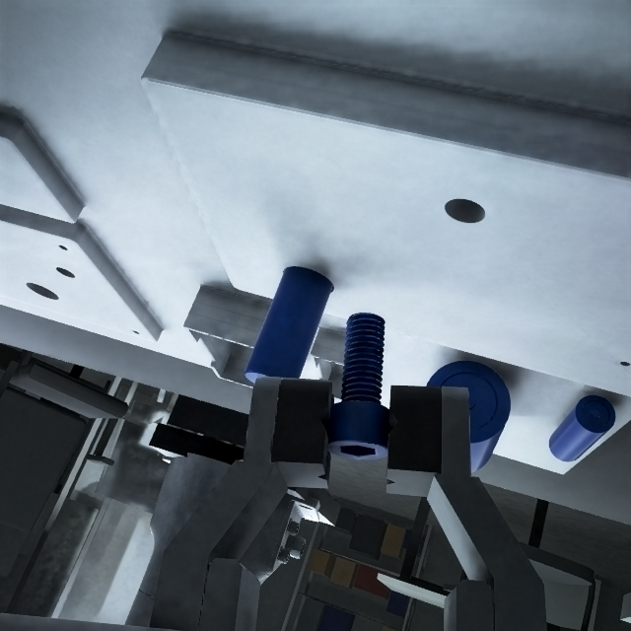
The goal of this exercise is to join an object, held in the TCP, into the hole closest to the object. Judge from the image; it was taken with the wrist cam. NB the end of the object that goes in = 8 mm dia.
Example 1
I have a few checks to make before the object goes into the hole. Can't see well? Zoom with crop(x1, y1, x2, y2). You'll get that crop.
crop(251, 70, 631, 450)
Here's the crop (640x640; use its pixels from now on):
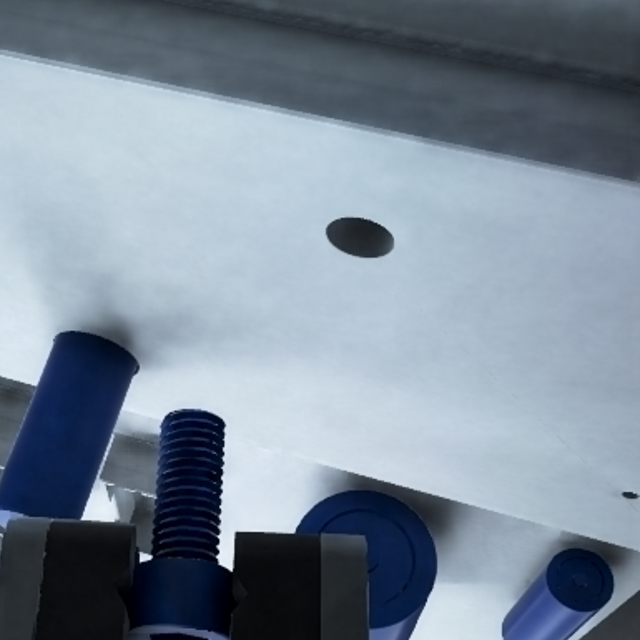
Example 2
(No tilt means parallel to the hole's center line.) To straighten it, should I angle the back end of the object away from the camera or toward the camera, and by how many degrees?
Away from the camera, 5 degrees
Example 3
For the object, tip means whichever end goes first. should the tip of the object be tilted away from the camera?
no
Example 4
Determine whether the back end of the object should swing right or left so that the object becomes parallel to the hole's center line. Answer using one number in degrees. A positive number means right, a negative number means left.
-14
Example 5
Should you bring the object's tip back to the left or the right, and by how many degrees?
The right, 14°
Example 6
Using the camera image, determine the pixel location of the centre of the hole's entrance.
[359, 238]
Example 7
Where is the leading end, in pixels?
[193, 422]
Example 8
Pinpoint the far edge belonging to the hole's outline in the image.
[353, 255]
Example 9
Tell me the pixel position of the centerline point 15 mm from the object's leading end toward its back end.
[186, 533]
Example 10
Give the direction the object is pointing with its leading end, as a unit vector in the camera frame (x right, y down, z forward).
[0.09, -0.88, 0.46]
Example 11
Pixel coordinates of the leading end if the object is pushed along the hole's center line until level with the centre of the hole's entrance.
[263, 212]
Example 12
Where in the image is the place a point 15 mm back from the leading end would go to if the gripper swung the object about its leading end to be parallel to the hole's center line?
[156, 531]
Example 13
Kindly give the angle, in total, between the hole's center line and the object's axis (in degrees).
15
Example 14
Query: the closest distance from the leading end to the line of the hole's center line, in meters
0.0133
